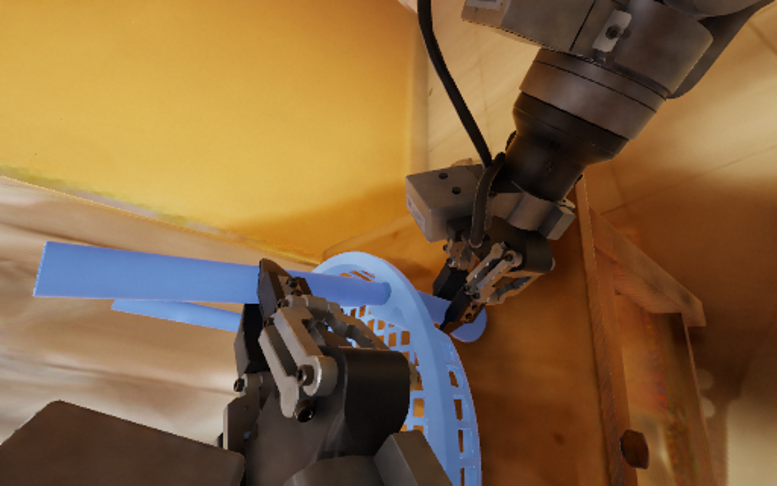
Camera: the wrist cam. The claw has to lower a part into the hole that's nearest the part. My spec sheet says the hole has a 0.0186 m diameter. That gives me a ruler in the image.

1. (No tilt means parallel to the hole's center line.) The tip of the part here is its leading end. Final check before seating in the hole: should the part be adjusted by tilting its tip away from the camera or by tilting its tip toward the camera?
It should be adjusted by tilting its tip 13° toward the camera.
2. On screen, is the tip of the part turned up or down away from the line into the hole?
up
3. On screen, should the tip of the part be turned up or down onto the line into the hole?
down
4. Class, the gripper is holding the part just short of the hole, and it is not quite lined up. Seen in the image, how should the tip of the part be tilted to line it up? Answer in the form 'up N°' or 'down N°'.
down 9°
